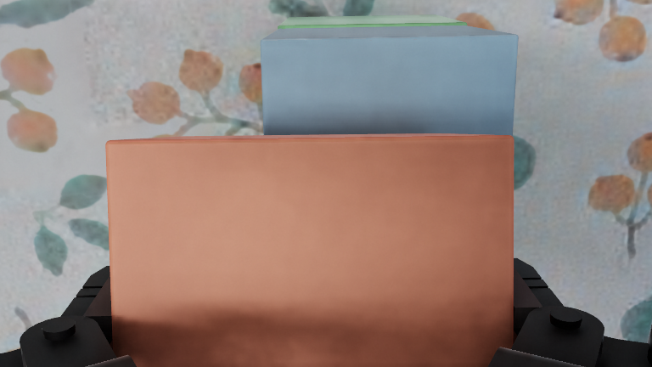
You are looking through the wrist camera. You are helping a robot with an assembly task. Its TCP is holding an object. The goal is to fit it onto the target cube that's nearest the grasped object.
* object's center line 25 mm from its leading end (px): [314, 281]
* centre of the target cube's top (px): [387, 164]
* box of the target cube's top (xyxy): [257, 33, 521, 283]
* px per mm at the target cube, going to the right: 3.6
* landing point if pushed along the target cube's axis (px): [314, 247]
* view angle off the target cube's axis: 15°
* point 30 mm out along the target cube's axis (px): [398, 194]
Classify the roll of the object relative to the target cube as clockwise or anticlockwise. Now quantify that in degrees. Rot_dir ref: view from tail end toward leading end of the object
0°
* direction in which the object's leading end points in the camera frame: [-0.03, -0.07, 1.00]
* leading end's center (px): [313, 262]
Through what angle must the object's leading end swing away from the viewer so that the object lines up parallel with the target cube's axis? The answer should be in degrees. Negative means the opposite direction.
-11
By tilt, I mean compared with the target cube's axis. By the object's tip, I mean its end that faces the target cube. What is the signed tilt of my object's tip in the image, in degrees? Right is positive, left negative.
-3°
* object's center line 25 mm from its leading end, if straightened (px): [311, 301]
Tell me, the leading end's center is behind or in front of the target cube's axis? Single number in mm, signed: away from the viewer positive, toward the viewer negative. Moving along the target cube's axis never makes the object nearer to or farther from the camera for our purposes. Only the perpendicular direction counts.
22
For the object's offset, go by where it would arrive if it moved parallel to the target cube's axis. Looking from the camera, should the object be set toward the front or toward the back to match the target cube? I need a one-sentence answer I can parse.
It should be set toward the front.
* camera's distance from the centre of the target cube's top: 19.1 cm
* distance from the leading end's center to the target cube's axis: 33 mm
